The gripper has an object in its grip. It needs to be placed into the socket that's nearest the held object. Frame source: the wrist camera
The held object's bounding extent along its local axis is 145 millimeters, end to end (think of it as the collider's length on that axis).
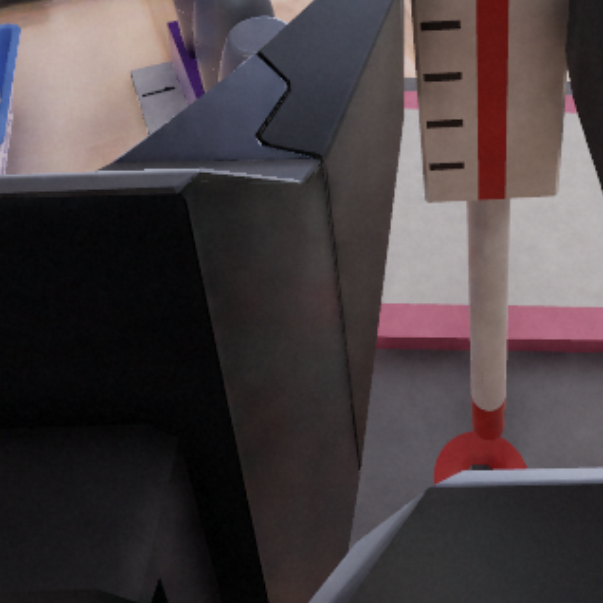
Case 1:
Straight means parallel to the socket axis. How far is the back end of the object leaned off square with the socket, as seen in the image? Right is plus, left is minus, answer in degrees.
-3°
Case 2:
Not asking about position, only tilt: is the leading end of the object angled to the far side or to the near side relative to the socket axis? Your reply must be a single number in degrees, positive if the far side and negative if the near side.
9
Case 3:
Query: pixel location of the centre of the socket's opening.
(482, 479)
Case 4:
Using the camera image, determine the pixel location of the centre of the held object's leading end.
(488, 431)
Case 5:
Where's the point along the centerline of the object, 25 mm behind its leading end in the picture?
(488, 373)
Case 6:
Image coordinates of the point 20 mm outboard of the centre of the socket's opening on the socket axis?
(489, 426)
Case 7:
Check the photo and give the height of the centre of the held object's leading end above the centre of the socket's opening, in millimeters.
19 mm
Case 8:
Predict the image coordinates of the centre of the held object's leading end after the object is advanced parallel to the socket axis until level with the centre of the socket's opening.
(481, 481)
